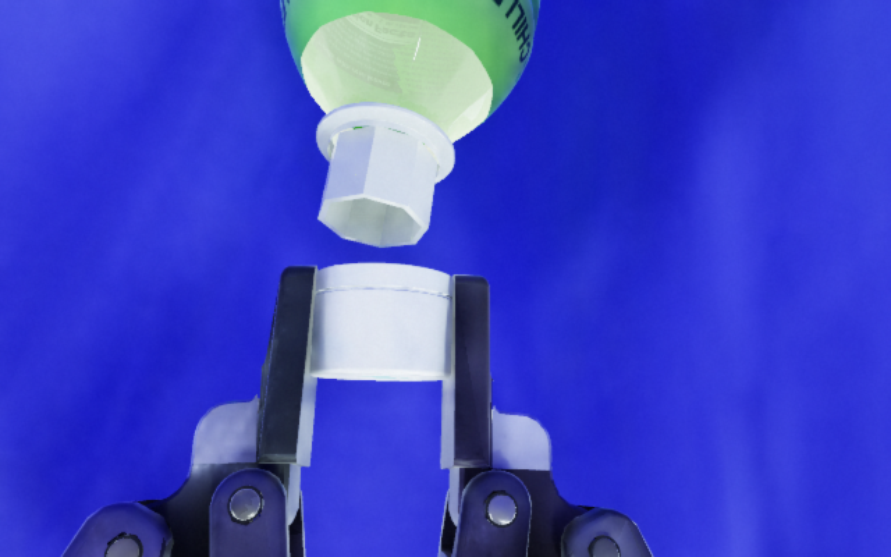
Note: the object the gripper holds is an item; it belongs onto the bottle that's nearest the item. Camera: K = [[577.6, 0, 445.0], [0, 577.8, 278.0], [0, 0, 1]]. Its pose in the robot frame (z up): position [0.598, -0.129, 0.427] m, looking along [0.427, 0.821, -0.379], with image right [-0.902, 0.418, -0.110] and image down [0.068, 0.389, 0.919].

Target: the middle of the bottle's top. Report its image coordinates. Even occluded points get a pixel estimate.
[372, 223]
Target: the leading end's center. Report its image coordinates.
[385, 278]
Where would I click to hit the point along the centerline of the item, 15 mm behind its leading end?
[382, 349]
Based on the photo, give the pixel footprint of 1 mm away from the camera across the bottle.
2.0
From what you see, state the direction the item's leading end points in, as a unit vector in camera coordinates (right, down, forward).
[0.02, -0.98, 0.22]
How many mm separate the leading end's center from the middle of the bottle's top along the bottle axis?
12.6 mm
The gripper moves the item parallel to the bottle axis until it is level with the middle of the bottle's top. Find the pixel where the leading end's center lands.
[394, 226]
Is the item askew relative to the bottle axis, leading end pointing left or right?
left
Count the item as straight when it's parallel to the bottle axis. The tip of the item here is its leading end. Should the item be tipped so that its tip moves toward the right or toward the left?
Its tip should move toward the right.
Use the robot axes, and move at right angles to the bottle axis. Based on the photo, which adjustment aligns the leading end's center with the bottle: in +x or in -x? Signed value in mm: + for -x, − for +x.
-4.1
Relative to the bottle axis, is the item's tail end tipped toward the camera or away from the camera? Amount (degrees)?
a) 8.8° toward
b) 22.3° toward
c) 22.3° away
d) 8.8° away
d
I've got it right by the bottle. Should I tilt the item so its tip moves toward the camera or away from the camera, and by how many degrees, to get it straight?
Tip away from the camera, 8.8°
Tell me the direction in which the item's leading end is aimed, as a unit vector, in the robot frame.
[0.01, -0.19, -0.98]
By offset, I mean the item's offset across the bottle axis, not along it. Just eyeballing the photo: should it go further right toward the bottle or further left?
It should go further left.
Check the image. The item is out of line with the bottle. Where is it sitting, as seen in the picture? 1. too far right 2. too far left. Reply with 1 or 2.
1
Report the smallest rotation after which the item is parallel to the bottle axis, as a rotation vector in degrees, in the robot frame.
[11, 1, 0]
